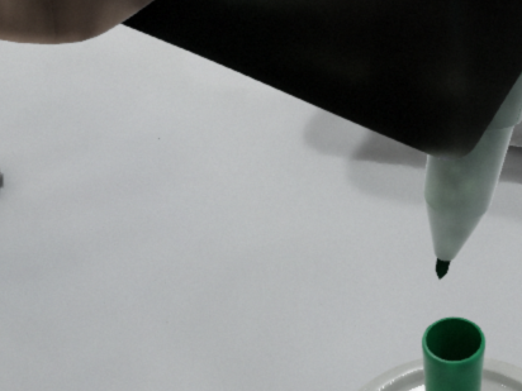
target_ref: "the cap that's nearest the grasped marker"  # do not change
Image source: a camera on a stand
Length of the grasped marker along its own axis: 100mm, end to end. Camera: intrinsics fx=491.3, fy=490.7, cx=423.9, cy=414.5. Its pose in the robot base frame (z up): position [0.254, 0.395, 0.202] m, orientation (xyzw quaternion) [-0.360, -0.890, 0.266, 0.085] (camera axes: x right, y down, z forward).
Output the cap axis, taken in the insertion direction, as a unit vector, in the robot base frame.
[0.00, 0.00, -1.00]
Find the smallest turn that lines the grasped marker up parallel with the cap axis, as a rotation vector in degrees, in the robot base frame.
[9, 5, 0]
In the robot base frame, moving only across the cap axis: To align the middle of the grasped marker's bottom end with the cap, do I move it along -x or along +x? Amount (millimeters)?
-x, 2 mm
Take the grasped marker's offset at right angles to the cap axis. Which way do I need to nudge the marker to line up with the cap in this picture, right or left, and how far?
Right, 2 mm
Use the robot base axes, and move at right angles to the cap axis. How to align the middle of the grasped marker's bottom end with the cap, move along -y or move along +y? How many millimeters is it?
+y, 1 mm
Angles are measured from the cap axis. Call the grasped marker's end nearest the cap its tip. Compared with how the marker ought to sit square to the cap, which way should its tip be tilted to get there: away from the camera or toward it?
Toward it
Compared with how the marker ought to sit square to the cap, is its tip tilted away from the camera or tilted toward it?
Away from the camera
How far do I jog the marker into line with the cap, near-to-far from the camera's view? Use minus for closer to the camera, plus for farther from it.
+1 mm
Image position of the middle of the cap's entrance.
(453, 339)
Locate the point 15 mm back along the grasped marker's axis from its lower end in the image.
(458, 187)
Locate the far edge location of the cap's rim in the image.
(453, 318)
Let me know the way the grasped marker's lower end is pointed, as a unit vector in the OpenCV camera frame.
[-0.13, 0.49, 0.86]
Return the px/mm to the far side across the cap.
4.5
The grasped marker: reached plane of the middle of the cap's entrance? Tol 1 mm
no
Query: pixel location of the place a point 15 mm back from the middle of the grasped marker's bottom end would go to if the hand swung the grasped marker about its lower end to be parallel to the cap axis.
(437, 183)
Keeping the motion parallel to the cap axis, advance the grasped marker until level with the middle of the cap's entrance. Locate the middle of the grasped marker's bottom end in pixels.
(440, 343)
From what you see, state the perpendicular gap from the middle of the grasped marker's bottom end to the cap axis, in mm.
2 mm
